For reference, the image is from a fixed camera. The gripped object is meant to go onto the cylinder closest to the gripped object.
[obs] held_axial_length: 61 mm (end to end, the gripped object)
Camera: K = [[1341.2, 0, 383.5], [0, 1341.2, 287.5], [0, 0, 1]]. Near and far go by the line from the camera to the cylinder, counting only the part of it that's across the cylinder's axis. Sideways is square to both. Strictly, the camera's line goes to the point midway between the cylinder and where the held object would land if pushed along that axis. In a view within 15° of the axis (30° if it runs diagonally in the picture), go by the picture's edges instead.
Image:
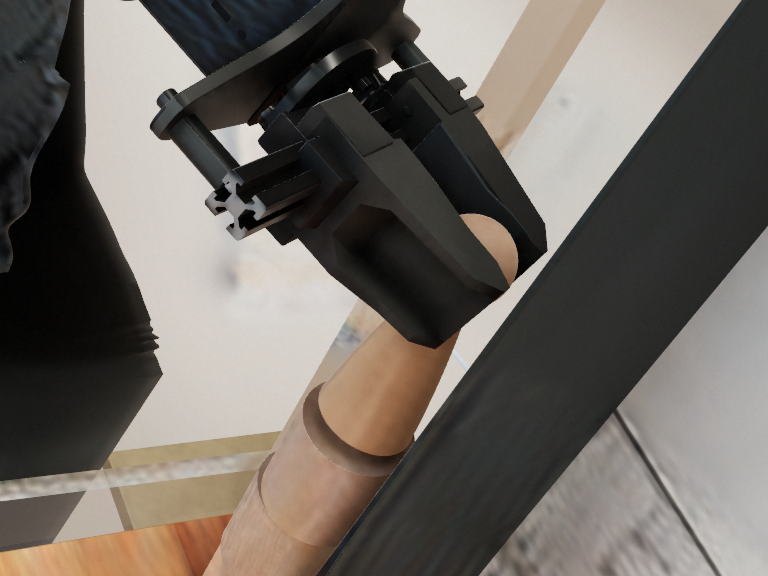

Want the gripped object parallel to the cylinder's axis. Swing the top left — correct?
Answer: Yes
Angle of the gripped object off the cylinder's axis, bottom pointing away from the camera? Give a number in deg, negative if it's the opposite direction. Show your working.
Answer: Bottom at [364, 416]
50 mm back along its center line: [468, 263]
If it were straight, that would be at [453, 272]
The difference has a component of 17.5 px away from the camera
At about 2.87 px/mm, that's 17.5 / 2.87 = 6.1 mm
Its top leans asin(6.1 / 50) = 7° that way, so its bottom points toward the camera
Final answer: -7
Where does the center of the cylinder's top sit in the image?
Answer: [359, 426]
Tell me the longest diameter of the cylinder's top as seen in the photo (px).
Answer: 121 px
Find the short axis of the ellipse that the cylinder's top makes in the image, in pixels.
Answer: 86 px
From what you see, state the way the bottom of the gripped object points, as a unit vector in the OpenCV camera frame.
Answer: [-0.45, 0.71, 0.54]
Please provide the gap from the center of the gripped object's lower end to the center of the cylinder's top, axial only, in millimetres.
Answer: 3.4 mm
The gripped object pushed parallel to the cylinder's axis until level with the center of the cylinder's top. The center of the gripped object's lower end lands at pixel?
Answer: [359, 425]
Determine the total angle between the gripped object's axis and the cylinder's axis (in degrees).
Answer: 7°
